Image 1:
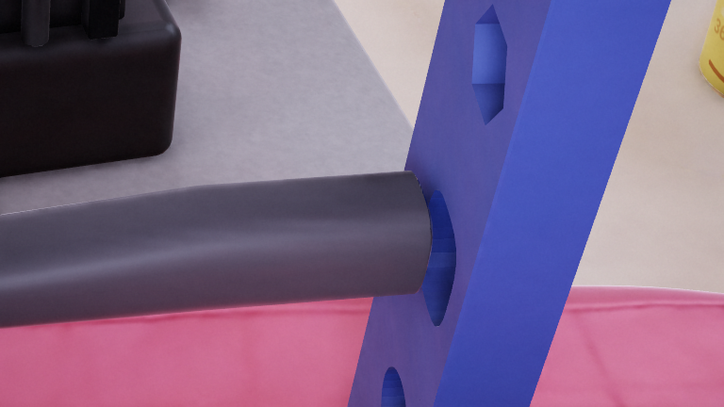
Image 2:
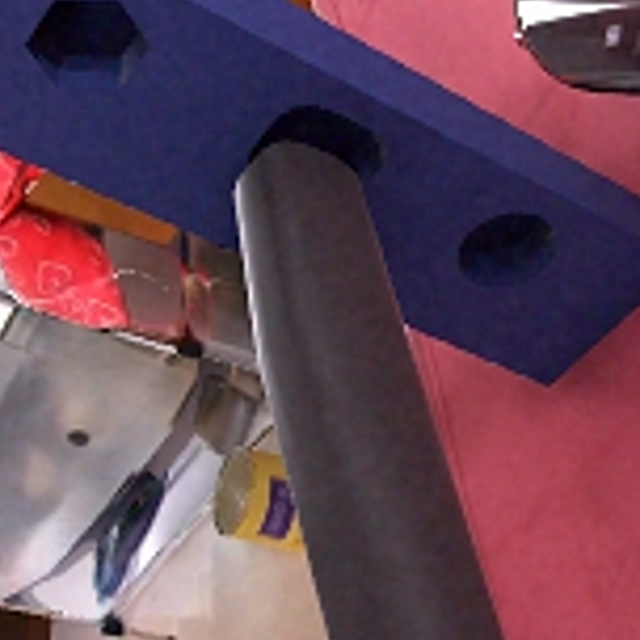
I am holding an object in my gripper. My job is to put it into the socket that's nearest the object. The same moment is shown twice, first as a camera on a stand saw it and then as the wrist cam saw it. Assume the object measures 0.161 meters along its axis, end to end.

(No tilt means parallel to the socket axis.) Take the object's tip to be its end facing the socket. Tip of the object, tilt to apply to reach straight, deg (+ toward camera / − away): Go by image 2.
3°

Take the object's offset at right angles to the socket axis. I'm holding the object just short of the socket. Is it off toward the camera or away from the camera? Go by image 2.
It's off away from the camera.

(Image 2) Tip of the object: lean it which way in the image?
Right

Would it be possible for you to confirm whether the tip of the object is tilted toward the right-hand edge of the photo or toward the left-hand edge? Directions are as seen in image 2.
It is tilted toward the left-hand edge.

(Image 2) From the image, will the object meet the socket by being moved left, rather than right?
No

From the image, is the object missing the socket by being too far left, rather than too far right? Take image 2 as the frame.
Yes

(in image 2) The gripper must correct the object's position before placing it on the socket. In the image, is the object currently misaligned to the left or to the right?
To the left
